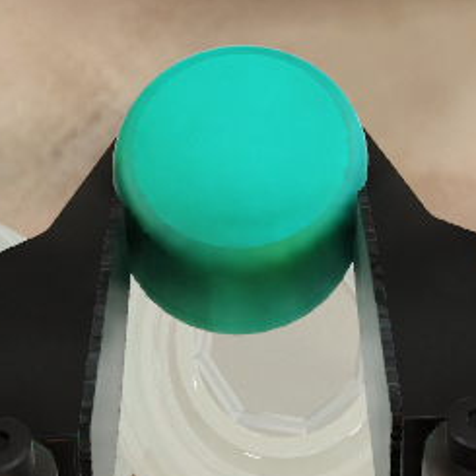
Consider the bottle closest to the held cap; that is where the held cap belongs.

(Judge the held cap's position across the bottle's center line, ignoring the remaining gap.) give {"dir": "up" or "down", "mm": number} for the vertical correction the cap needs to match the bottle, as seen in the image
{"dir": "down", "mm": 13.6}
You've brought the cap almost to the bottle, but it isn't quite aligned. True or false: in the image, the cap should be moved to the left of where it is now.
False
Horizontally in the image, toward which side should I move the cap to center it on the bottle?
The right.
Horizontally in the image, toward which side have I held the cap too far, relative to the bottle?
The left.
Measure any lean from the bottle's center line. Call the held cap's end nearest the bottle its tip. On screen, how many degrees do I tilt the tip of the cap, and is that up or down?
22°, up
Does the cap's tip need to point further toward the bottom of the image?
No
